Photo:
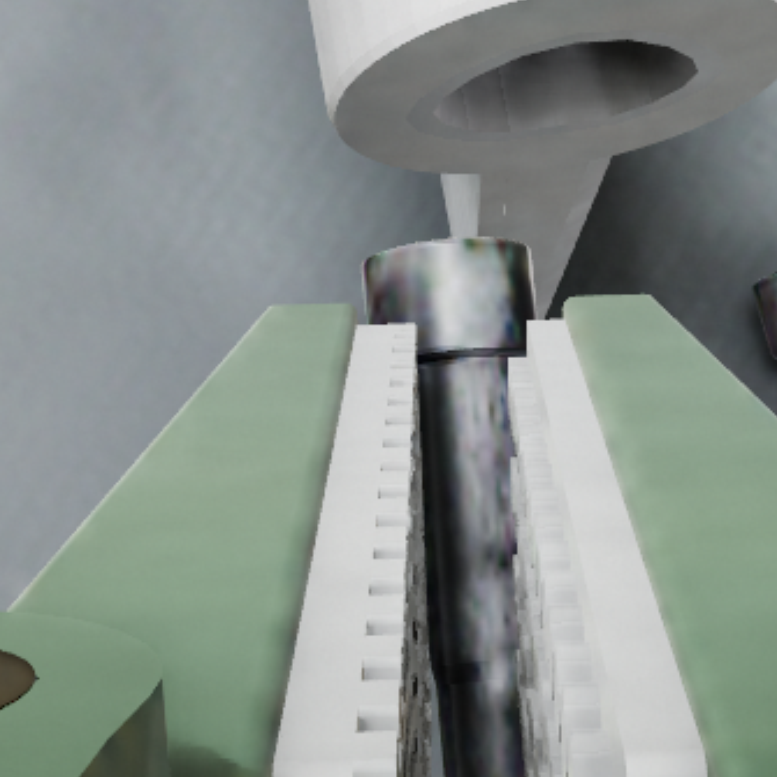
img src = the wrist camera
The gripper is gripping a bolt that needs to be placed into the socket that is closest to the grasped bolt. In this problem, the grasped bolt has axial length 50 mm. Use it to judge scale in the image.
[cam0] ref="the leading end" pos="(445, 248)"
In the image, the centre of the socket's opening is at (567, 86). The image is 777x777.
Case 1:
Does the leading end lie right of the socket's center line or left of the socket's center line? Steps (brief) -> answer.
Leading end at (445, 248), socket at (567, 86)
Gap along the axis ≈ 7.9 mm
Pushed straight in, it lands at (421, 110)
Its miss has a component of 148.6 px left
Scale that way ≈ 18.29 px/mm
Offset = 148.6 / 18.29 = 8.1 mm
Answer: left
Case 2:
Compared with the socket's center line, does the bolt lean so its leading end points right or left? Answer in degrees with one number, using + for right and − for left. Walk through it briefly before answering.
Leading end at (445, 248)
20 mm back along its center line: (480, 615)
If it were straight, that would be at (509, 607)
The difference has a component of 30.8 px left
At about 18.72 px/mm, that's 30.8 / 18.72 = 1.6 mm
Its rear end leans asin(1.6 / 20) = 5° that way, so its leading end points right
Answer: 5
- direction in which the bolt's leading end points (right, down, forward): [-0.10, -0.99, 0.06]
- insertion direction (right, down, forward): [-0.17, -0.98, 0.14]
